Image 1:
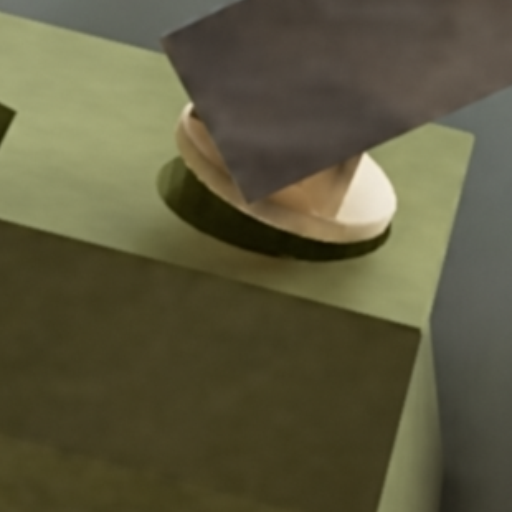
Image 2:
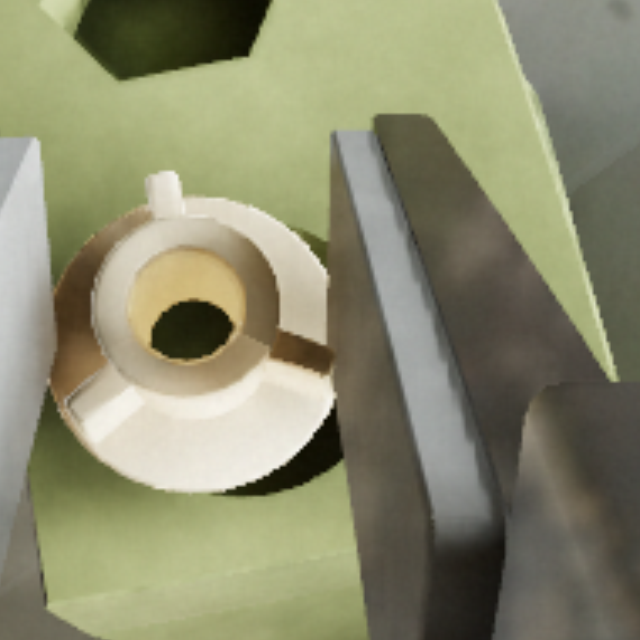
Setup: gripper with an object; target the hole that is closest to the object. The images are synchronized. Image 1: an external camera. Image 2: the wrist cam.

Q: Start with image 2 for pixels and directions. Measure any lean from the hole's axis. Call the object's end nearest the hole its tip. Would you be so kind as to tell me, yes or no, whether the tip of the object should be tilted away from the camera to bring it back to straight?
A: No
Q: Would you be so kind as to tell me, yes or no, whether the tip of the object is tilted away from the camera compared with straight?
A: Yes
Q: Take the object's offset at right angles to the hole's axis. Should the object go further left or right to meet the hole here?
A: right
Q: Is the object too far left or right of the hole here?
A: left
